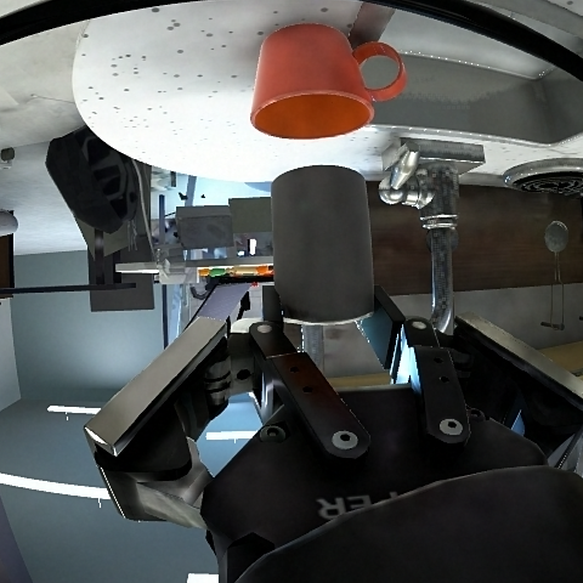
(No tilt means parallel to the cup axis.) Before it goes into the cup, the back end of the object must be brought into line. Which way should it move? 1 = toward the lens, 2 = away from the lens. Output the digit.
2
